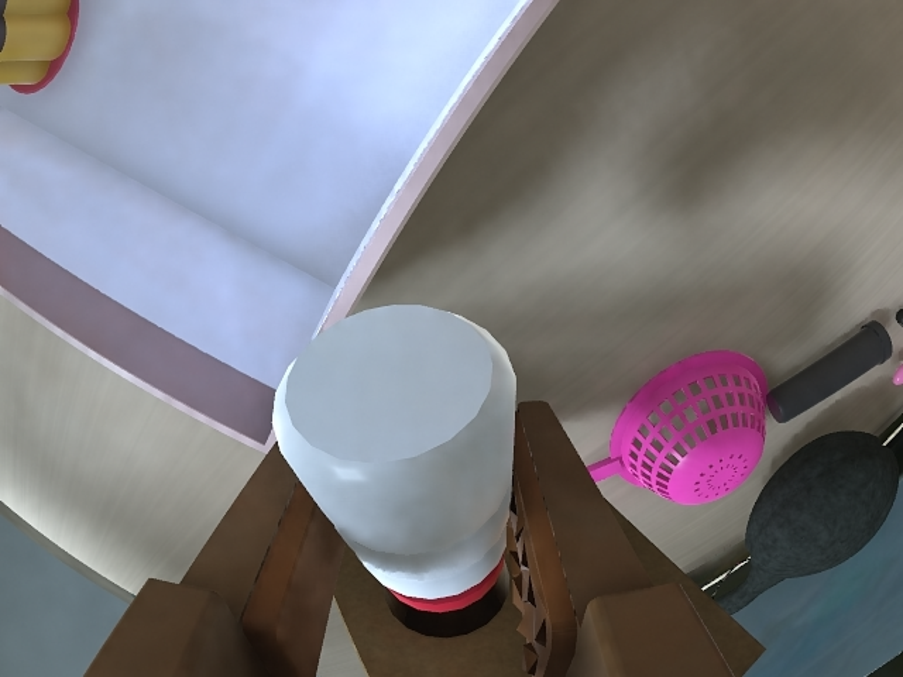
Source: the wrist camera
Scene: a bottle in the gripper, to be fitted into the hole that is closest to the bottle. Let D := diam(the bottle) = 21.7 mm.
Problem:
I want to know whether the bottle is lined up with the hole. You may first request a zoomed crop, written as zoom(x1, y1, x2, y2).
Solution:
zoom(140, 117, 700, 677)
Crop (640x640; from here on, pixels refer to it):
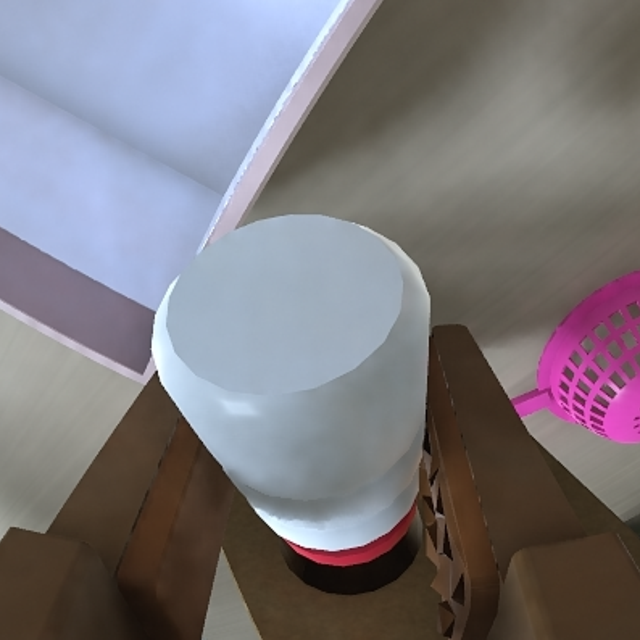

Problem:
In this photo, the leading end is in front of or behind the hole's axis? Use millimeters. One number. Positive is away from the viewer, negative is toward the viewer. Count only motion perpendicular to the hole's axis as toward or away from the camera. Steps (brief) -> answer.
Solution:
Leading end at [343, 498], hole at [349, 530]
Gap along the axis ≈ 15.8 mm
Pushed straight in, it lands at [353, 545]
Its miss has a component of 15.5 px toward the viewer
Scale that way ≈ 5.05 px/mm
Offset = 15.5 / 5.05 = 3.1 mm
Final answer: -3.1

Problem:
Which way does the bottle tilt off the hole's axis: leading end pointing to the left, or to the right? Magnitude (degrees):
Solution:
Right, 2°

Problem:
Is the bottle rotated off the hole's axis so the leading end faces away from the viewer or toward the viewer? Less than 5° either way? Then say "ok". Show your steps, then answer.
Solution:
If it were straight, the bottle would be seen about 32° from end-on
It's seen about 21° from end-on
Its back end leans 32 - 21 = 11° toward the viewer, so its leading end points away from the viewer
Final answer: Away
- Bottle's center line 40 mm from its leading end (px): [290, 325]
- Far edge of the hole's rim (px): [337, 474]
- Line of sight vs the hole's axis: 28°
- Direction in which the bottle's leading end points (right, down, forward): [0.09, 0.73, 0.68]
